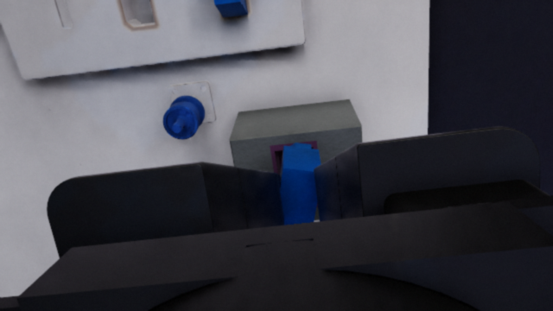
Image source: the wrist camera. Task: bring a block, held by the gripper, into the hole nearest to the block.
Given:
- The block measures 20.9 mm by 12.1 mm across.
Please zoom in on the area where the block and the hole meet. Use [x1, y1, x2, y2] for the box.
[200, 90, 350, 240]
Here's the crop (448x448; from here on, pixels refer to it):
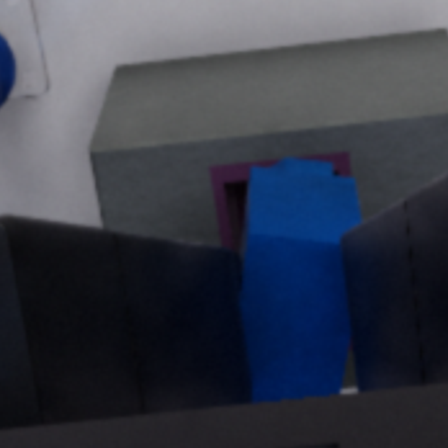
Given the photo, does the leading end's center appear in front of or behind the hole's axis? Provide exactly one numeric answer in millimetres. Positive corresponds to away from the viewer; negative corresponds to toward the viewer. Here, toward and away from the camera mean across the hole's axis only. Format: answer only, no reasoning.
-6.9
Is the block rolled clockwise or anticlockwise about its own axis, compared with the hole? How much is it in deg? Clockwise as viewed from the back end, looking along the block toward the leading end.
clockwise, 13.9°
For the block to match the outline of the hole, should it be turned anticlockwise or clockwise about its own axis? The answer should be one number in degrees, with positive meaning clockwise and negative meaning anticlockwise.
-13.9
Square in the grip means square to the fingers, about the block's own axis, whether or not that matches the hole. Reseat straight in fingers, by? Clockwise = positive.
-14.8°
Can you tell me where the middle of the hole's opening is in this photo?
[291, 260]
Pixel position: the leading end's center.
[290, 220]
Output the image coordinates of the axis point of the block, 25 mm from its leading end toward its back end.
[294, 323]
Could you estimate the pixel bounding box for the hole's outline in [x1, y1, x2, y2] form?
[223, 170, 355, 344]
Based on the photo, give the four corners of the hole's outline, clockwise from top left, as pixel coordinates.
[223, 182], [339, 170], [355, 333], [246, 344]
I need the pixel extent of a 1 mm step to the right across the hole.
7.9
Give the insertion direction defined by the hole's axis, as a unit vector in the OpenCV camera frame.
[0.02, -0.40, 0.92]
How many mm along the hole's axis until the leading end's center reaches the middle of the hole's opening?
2.9 mm
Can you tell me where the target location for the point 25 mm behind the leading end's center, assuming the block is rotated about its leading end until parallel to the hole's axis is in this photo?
[295, 320]
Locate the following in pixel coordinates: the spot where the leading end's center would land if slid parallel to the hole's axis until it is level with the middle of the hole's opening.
[290, 210]
